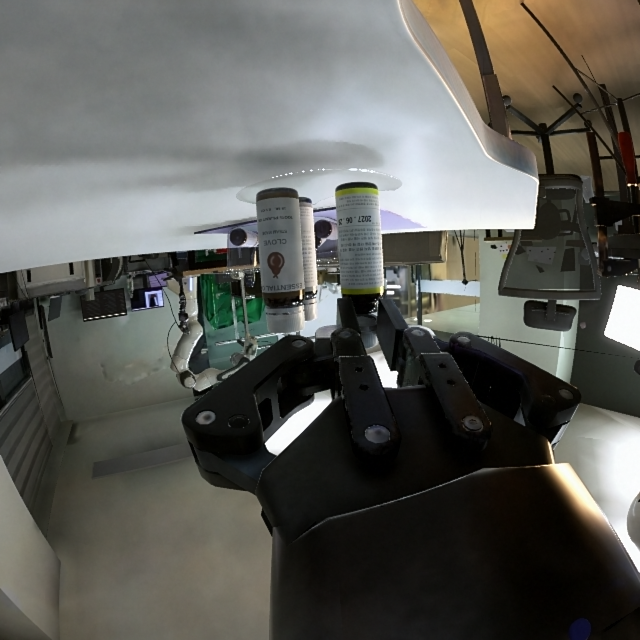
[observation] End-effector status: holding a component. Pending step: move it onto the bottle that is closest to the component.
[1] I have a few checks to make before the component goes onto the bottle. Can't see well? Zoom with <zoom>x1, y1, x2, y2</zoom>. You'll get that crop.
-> <zoom>320, 260, 420, 360</zoom>
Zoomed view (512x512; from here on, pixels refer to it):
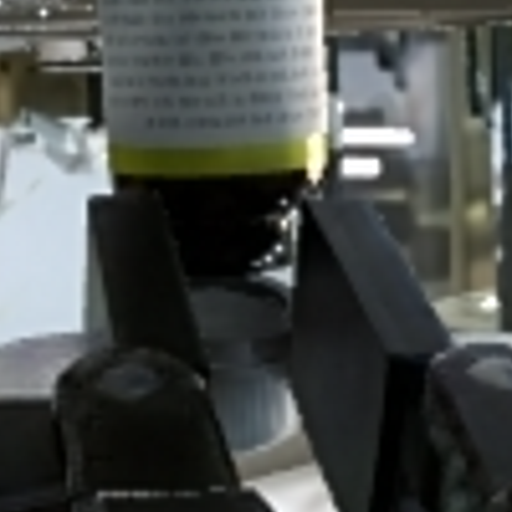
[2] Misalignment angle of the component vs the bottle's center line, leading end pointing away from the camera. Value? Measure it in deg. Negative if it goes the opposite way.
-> -11
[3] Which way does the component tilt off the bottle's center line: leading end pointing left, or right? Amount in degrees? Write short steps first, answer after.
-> Leading end at (213, 300)
10 mm back along its center line: (207, 384)
If it were straight, that would be at (216, 389)
The difference has a component of 8.5 px left
At about 9.06 px/mm, that's 8.5 / 9.06 = 0.9 mm
Its rear end leans asin(0.9 / 10) = 5° that way, so its leading end points right
Final answer: 5° right
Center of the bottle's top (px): (221, 264)
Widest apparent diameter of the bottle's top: 147 px
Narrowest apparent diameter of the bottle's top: 25 px
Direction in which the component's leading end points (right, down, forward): [0.01, -0.93, -0.38]
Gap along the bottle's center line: 3.8 mm
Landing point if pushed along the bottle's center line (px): (211, 266)
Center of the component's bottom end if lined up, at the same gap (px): (223, 298)
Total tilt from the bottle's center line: 12°
